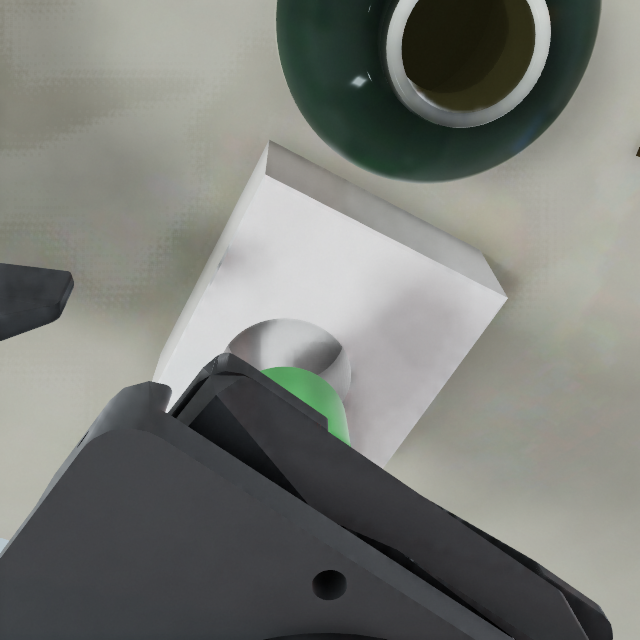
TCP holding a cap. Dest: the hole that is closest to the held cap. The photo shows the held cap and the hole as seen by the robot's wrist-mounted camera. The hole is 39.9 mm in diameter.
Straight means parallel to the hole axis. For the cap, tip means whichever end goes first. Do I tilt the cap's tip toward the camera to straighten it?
Yes.
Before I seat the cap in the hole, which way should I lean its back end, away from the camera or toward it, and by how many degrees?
Away from the camera, by 10 degrees.
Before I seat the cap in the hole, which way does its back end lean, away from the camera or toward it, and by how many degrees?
Toward the camera, by 10 degrees.
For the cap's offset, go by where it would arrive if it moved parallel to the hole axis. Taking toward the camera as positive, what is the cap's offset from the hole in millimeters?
-9.6 mm
